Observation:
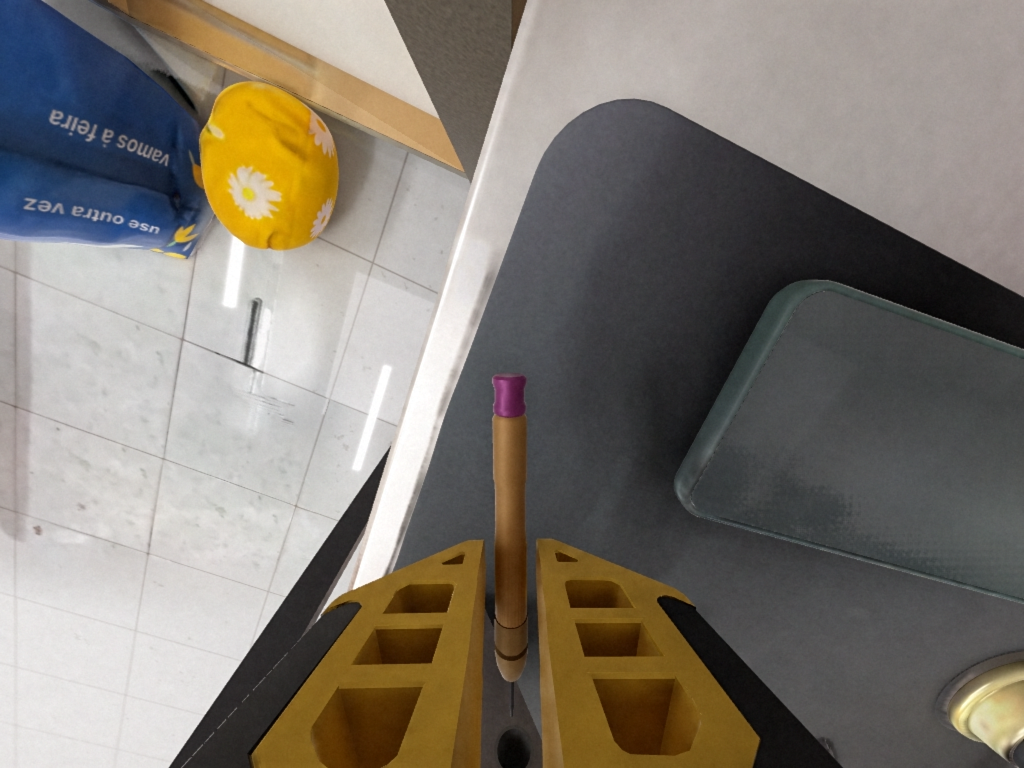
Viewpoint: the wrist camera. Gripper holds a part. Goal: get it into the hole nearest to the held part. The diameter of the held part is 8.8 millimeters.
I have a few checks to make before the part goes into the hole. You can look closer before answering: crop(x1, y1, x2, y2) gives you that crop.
crop(420, 568, 620, 768)
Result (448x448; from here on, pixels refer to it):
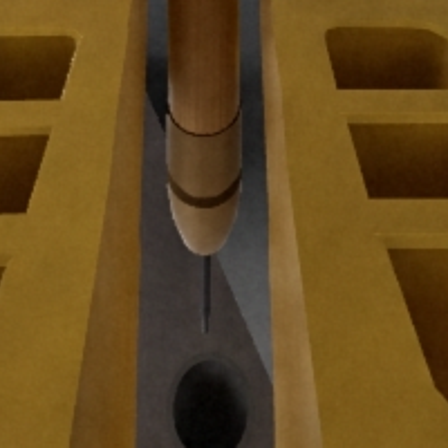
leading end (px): (205, 331)
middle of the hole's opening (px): (210, 408)
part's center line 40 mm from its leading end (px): (203, 51)
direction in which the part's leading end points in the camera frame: [0.01, 0.98, 0.18]
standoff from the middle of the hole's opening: 14.6 mm
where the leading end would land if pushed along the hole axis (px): (206, 402)
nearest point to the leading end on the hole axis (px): (209, 337)
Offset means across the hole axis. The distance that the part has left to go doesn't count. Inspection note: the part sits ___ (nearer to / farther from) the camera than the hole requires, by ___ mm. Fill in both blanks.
Farther from, 0.6 mm
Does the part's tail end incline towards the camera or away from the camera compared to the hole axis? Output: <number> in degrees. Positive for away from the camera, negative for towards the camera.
8
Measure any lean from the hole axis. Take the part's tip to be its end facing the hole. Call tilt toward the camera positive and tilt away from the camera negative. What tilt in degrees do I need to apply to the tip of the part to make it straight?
-8°
